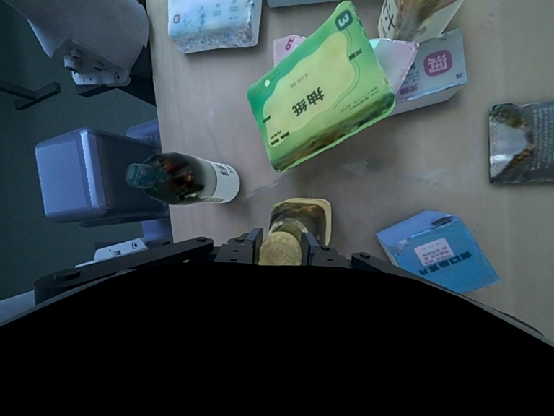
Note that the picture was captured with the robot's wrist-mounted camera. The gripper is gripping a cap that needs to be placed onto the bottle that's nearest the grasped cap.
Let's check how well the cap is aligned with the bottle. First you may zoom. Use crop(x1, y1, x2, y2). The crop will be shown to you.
crop(230, 180, 330, 280)
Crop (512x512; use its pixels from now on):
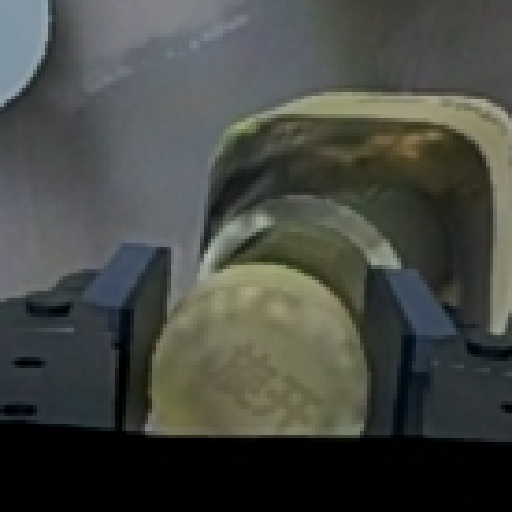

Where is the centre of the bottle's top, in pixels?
(280, 321)

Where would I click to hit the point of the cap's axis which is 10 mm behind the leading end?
(256, 381)

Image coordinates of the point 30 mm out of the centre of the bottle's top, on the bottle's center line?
(216, 381)

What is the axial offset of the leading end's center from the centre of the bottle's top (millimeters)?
4.8

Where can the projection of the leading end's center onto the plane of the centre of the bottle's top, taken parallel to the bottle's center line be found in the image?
(268, 348)

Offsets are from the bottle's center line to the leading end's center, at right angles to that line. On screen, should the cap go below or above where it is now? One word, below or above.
above

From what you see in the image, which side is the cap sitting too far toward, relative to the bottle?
The left

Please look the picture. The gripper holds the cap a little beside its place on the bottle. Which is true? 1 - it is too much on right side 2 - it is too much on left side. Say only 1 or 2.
2

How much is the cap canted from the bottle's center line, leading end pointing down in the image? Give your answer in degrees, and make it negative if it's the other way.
-3
